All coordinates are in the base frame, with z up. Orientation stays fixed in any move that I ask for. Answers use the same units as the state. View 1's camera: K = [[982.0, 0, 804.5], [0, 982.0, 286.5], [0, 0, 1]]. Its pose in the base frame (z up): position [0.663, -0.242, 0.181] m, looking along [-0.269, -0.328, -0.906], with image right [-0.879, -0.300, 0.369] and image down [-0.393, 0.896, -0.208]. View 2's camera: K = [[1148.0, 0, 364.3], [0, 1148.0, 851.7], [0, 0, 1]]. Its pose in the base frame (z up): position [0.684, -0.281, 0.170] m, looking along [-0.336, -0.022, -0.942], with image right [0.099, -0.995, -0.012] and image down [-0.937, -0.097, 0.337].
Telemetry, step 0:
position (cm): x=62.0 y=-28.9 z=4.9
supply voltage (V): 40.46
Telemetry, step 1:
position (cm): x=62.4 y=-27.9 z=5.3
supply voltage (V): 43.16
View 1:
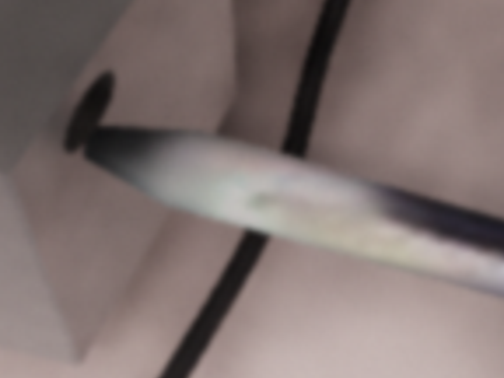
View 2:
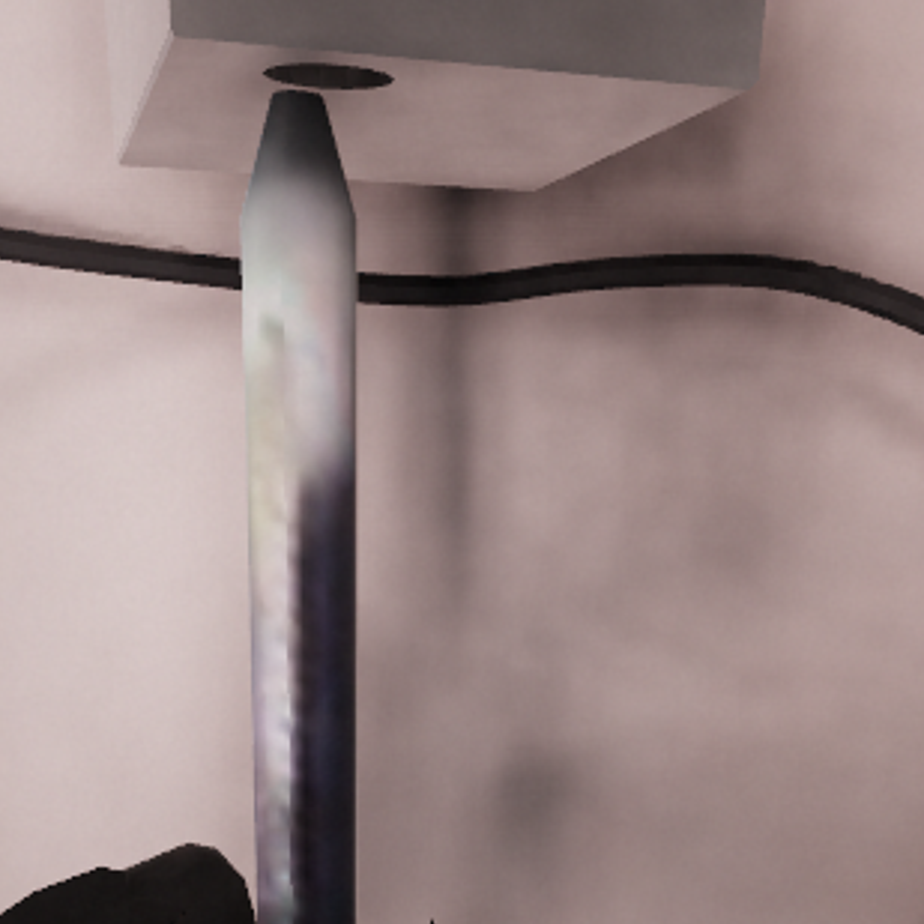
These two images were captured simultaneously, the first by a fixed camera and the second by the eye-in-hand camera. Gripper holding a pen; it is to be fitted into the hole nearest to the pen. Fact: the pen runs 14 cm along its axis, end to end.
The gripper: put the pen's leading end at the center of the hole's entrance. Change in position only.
x=0.1 y=-0.3 z=0.2
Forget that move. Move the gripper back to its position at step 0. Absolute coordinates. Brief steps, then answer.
Now at x=62.4 y=-27.9 z=5.3
Move by x=-0.4 y=-1.0 z=-0.4
x: 62.4 - 0.4 = 62.0
y: -27.9 - 1.0 = -28.9
z: 5.3 - 0.4 = 4.9
Answer: x=62.0 y=-28.9 z=4.9
